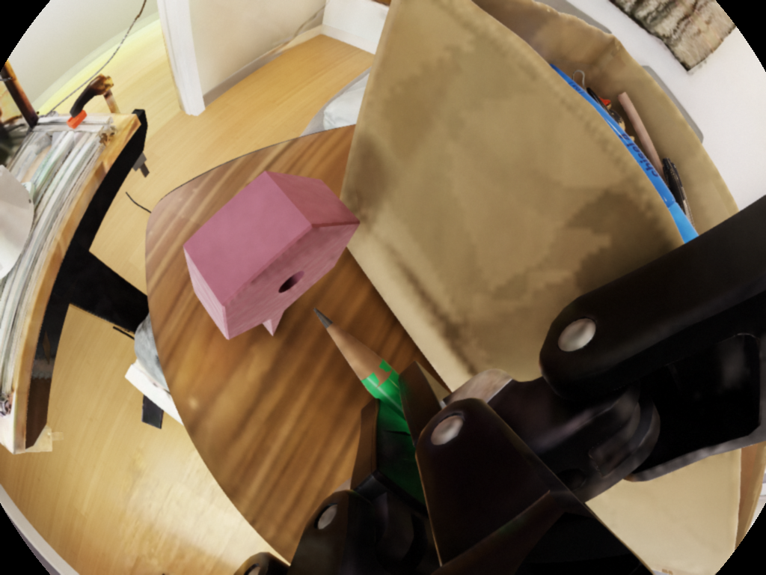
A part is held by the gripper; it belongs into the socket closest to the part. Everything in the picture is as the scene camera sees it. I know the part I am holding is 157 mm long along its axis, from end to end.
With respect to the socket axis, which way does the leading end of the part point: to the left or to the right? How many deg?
2.0 deg left
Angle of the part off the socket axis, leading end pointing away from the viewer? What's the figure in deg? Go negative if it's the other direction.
-4.2
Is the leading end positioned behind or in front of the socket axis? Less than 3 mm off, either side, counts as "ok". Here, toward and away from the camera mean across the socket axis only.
ok
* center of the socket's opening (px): (291, 281)
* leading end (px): (314, 308)
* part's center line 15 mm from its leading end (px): (354, 351)
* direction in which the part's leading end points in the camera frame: [-0.68, -0.73, -0.02]
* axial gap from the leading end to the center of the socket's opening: 8.6 mm
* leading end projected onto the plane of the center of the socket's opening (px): (293, 283)
